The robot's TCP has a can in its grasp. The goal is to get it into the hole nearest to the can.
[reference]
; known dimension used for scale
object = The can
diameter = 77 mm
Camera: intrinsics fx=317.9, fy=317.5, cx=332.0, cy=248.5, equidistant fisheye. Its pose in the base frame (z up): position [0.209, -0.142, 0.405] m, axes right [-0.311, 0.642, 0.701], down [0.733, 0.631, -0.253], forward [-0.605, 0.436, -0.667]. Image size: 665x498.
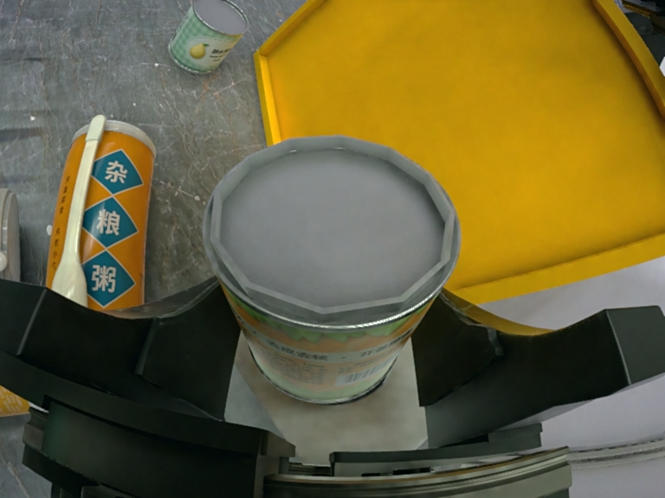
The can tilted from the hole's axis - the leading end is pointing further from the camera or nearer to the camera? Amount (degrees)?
0°
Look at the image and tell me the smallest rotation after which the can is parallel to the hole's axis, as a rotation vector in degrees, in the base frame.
[0, 0, 0]
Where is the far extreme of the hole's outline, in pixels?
[337, 282]
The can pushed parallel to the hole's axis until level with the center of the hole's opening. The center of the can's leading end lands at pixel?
[323, 345]
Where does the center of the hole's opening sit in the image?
[331, 338]
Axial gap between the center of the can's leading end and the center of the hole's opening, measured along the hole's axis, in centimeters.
2.62 cm
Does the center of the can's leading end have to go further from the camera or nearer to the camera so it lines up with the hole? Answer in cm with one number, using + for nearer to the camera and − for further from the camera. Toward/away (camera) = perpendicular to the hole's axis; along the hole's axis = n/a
-0.50
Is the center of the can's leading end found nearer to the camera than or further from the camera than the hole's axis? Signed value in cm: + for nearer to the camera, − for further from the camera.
0.50
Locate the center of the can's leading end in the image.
[324, 327]
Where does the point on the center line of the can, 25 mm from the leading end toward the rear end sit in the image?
[326, 303]
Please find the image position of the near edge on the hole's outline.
[325, 404]
